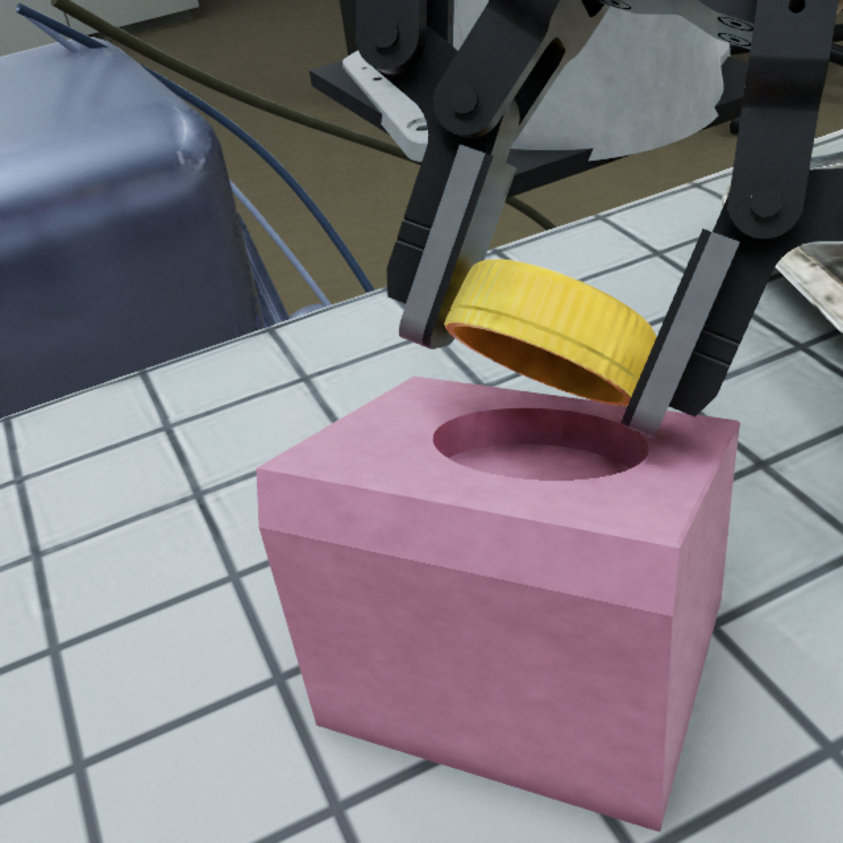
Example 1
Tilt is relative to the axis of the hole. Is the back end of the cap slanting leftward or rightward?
It slants rightward.
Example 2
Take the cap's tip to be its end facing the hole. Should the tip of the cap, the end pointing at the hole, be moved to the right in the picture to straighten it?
Yes
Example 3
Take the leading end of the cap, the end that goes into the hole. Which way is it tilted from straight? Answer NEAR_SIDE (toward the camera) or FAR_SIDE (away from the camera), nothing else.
NEAR_SIDE
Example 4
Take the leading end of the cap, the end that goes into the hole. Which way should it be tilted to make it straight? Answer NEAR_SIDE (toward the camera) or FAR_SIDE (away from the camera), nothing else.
FAR_SIDE
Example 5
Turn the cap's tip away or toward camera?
away
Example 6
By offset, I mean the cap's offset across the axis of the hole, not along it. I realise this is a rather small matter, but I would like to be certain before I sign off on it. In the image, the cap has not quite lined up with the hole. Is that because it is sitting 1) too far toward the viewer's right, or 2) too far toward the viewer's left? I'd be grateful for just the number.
2
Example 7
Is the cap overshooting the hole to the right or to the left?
left
